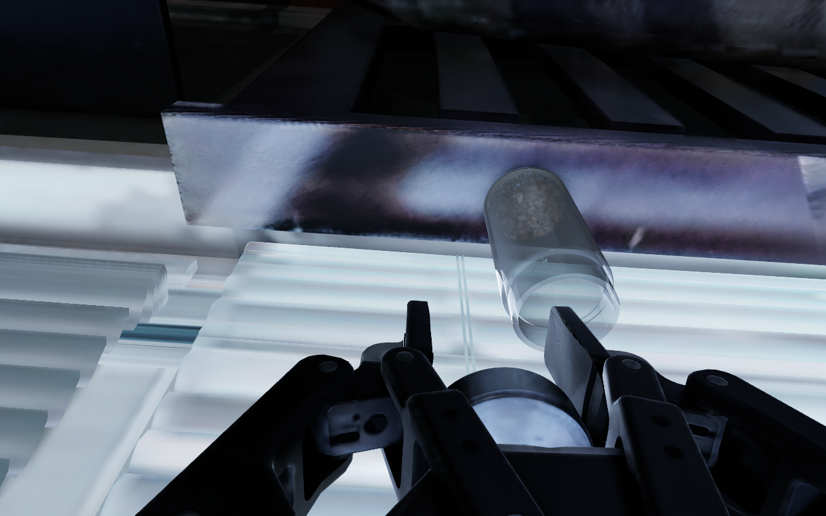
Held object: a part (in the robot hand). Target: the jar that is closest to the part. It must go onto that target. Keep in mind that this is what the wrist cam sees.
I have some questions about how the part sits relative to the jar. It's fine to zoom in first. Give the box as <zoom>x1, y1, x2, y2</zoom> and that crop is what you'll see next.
<zoom>190, 56, 650, 516</zoom>
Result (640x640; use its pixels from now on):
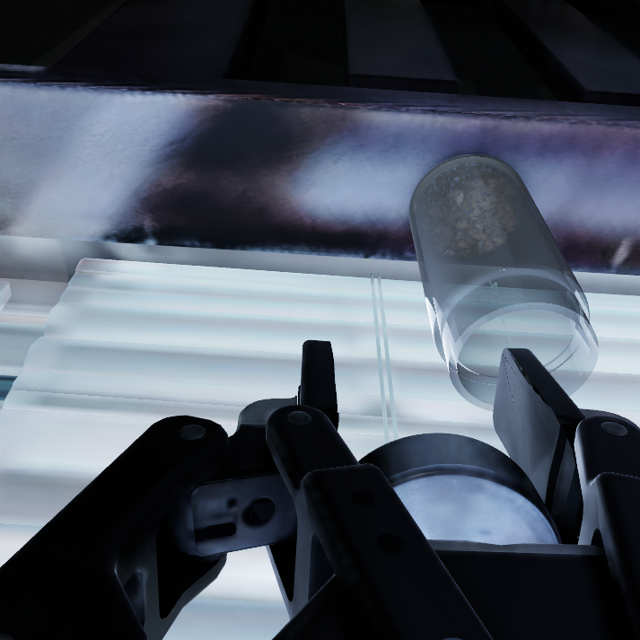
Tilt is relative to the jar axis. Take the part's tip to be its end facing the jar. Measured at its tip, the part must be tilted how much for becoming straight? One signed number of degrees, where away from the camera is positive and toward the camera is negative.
-19°
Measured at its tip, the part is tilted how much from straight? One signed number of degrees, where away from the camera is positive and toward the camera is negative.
+19°
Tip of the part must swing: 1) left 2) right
2
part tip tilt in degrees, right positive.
-7
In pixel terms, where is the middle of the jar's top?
[522, 361]
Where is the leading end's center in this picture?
[432, 531]
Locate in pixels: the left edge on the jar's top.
[449, 377]
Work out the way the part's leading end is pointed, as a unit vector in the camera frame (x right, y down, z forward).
[0.00, -0.25, 0.97]
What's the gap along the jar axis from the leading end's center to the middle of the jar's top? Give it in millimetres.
50.3 mm
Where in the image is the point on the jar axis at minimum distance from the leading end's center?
[583, 528]
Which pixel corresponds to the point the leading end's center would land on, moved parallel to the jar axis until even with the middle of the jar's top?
[408, 365]
